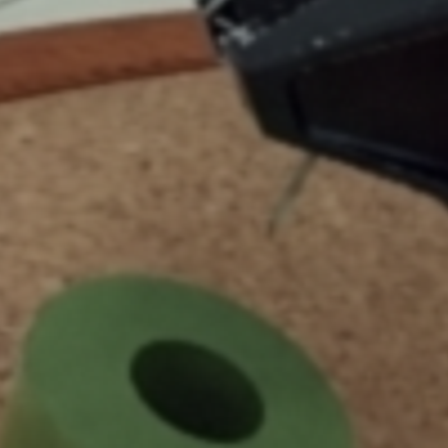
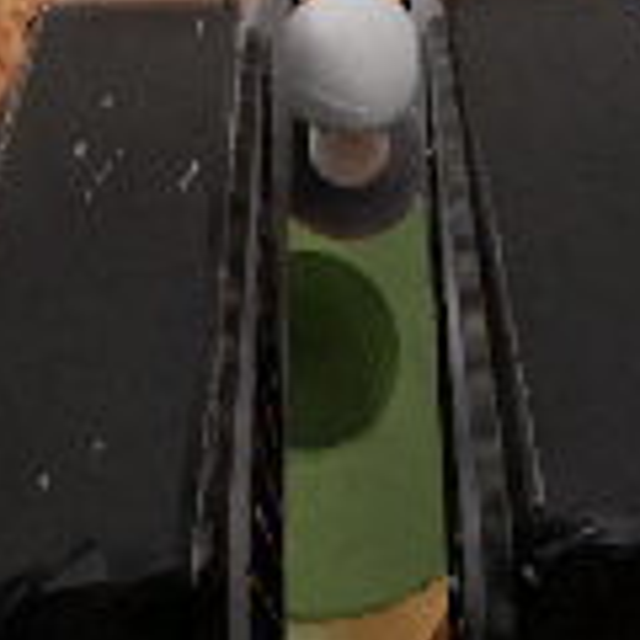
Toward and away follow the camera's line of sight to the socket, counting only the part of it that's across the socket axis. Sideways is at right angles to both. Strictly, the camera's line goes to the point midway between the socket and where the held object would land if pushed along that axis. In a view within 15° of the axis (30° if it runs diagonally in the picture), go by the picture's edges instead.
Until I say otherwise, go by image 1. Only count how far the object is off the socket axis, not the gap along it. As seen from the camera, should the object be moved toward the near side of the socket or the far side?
near
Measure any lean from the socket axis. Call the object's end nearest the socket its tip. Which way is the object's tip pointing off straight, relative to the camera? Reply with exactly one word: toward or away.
away
